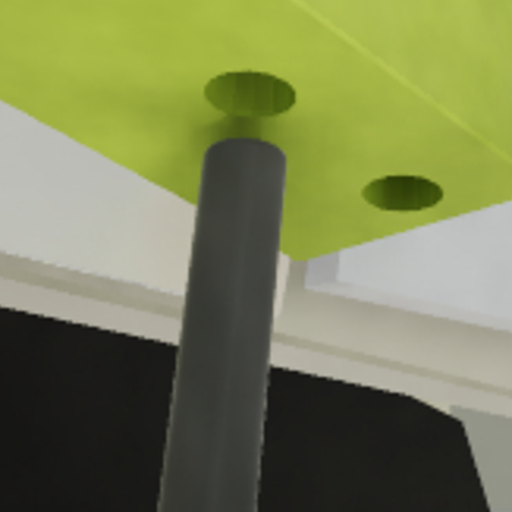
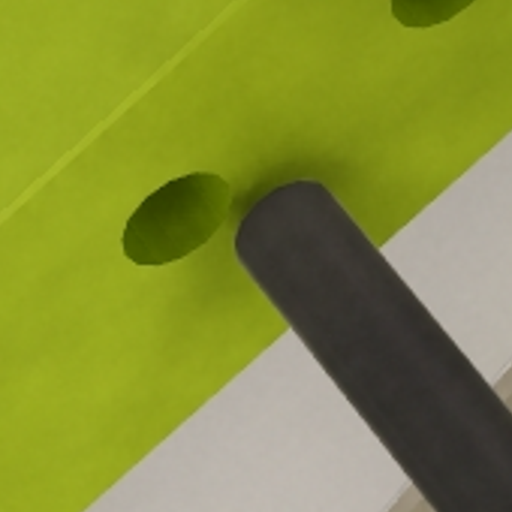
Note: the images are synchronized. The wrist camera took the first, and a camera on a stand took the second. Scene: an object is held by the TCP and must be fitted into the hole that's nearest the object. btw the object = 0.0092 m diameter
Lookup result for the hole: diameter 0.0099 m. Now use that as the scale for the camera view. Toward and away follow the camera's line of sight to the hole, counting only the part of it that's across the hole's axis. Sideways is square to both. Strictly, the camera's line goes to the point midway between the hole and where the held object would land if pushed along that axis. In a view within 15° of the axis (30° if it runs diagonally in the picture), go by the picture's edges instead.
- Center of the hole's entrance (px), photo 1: (250,94)
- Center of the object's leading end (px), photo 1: (246,152)
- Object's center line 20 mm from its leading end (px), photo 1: (226,334)
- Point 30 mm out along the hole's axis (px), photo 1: (221,376)
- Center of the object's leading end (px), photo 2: (278,218)
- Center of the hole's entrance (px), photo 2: (177,219)
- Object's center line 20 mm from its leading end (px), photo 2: (417,392)
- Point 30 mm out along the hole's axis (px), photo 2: (373,491)
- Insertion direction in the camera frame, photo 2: [-0.50, -0.66, 0.57]
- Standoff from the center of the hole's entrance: 0.0029 m
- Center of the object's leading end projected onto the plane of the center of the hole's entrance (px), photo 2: (260,194)
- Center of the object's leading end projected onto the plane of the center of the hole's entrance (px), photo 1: (248,129)
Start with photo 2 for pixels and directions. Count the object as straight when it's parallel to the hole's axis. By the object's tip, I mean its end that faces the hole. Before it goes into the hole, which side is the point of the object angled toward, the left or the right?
It's angled toward the left.
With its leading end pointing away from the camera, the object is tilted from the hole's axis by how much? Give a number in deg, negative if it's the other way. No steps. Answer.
-1
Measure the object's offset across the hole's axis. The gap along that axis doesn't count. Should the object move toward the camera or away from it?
toward
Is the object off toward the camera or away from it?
away
